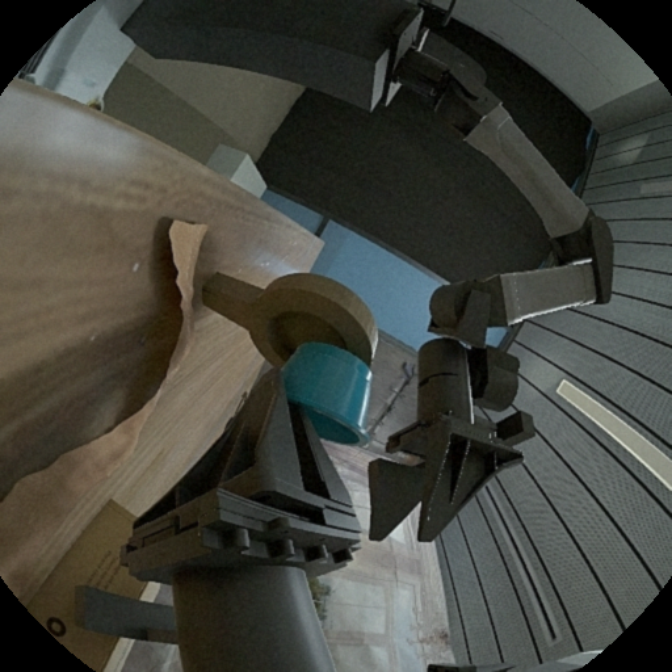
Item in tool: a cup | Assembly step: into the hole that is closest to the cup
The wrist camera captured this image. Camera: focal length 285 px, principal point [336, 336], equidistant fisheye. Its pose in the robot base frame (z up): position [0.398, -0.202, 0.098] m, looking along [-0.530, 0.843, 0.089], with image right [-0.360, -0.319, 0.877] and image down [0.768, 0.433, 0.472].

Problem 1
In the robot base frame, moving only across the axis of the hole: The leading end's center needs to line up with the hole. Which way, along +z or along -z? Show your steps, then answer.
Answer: Move right ≈ -23.1 mm, along [-0.02, -0.09, 1.00]
Move to the far side ≈ 2.1 mm, along [0.20, 0.97, 0.09]
z: -23.1 × 1.0 + 2.1 × 0.09 = -22.9 mm
So: -z

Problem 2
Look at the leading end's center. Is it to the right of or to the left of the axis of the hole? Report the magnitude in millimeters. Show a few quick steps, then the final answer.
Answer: Leading end at [333, 366], hole at [305, 345]
Gap along the axis ≈ 8.2 mm
Pushed straight in, it lands at [337, 357]
Its miss has a component of 33.3 px right
Scale that way ≈ 1.44 px/mm
Offset = 33.3 / 1.44 = 23.1 mm
So: 23.1 mm right

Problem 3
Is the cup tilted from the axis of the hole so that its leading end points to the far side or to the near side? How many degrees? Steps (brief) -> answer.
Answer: Leading end at [333, 366]
30 mm back along its center line: [317, 405]
If it were straight, that would be at [319, 402]
The difference has a component of 5.4 px to the far side
At about 0.8 px/mm, that's 5.4 / 0.8 = 6.8 mm
Its tail end leans asin(6.8 / 30) = 13° that way, so its leading end points to the near side
So: 13° to the near side

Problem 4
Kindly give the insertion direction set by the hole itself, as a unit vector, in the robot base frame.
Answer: [-0.98, 0.20, 0.00]

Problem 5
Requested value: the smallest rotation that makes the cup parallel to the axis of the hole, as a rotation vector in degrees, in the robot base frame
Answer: [0, 1, -13]

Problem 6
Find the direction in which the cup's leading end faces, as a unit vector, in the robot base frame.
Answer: [-1.00, -0.02, -0.02]

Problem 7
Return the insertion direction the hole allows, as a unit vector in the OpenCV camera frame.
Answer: [0.29, -0.66, 0.69]

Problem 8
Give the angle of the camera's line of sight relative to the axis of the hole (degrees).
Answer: 51

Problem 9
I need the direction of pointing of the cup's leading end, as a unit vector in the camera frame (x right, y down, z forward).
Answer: [0.34, -0.79, 0.51]

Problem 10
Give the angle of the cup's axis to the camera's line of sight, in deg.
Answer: 65

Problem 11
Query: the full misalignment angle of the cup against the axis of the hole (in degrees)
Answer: 13
